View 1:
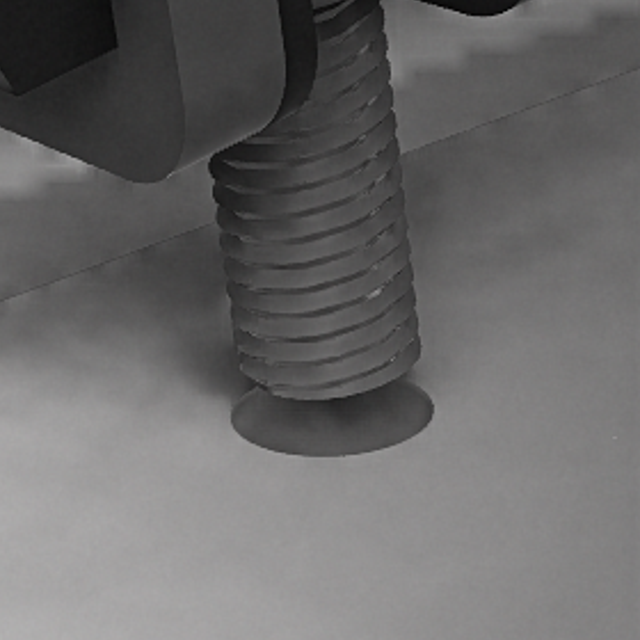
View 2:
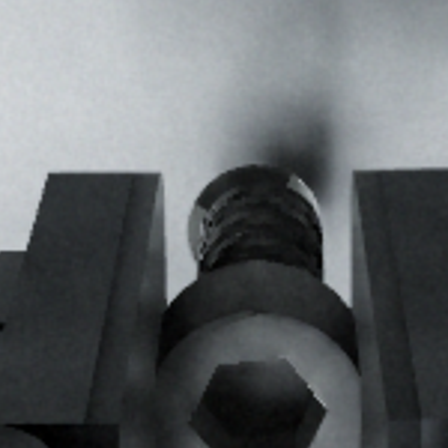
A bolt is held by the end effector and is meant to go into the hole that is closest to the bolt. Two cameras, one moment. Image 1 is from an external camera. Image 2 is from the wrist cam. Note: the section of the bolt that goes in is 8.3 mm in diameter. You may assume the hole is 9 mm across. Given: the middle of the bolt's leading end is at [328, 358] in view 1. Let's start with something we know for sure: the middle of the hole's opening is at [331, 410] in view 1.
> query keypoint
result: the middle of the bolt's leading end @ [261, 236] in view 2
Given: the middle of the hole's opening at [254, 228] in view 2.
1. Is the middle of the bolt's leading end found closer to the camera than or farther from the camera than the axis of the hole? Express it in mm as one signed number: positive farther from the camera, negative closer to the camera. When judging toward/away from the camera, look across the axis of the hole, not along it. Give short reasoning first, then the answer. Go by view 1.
View 1: leading end at [328, 358], hole at [331, 410]
View 2: leading end at [261, 236], hole at [254, 228]
Let g be the gap along the axis, d the offset away from view 1's camera, and s the offset to the right in view 1
s ≈ -0.1 mm
In view 1 it looks 2.5 mm out along the axis: 0.89 g + 0.45 d = 2.5
In view 2 it looks 0.3 mm across the axis (right is positive): 0.8 d + 0.6 s = 0.3
Solving: g = 2.6 mm, d = 0.4 mm
So: +0.4

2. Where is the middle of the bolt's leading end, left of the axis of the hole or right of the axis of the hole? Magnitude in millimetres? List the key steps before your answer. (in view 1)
Leading end at [328, 358], hole at [331, 410]
Gap along the axis ≈ 2.5 mm
Pushed straight in, it lands at [328, 406]
Its miss has a component of 2.6 px left
Scale that way ≈ 22.09 px/mm
Offset = 2.6 / 22.09 = 0.1 mm
So: left, 0.1 mm

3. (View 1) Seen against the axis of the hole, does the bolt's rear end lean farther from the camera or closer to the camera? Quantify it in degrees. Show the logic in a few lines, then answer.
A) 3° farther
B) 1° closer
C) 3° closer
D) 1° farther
If it were straight, the bolt would be seen about 64° from end-on
It's seen about 61° from end-on
Its rear end leans 64 - 61 = 3° closer to the camera, so its leading end points farther from the camera
So: C

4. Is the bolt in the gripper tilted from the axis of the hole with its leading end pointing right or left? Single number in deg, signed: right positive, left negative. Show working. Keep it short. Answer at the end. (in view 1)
Leading end at [328, 358]
10 mm back along its center line: [304, 170]
If it were straight, that would be at [329, 162]
The difference has a component of 25.0 px left
At about 23.07 px/mm, that's 25.0 / 23.07 = 1.1 mm
Its rear end leans asin(1.1 / 10) = 6° that way, so its leading end points right
So: +6
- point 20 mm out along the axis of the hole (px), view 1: [332, 10]
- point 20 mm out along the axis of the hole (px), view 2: [289, 352]
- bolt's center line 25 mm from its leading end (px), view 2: [257, 392]
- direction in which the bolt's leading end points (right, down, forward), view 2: [-0.01, -0.21, 0.98]
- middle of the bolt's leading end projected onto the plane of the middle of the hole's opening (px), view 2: [257, 222]
